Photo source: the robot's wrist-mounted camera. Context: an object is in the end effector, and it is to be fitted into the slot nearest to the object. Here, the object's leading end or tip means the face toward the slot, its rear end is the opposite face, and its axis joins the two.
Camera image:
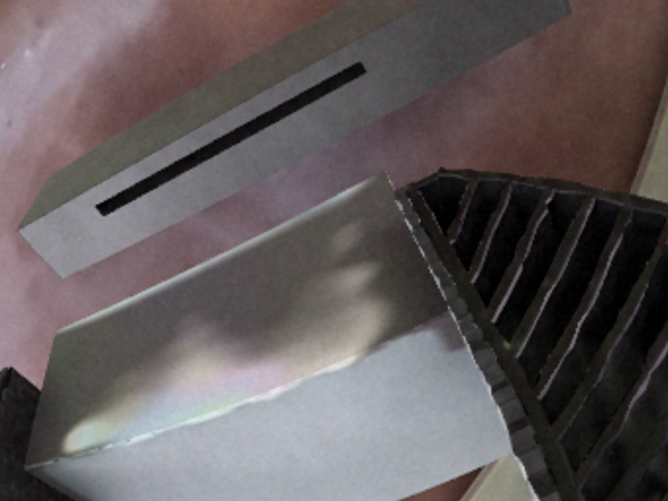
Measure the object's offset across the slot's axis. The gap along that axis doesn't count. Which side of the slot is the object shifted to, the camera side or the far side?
The far side, 5.2 mm.
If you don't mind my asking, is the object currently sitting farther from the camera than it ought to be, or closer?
farther
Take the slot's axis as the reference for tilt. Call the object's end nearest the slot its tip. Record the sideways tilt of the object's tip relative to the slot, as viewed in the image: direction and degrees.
Left, 3°
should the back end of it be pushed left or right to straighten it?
left
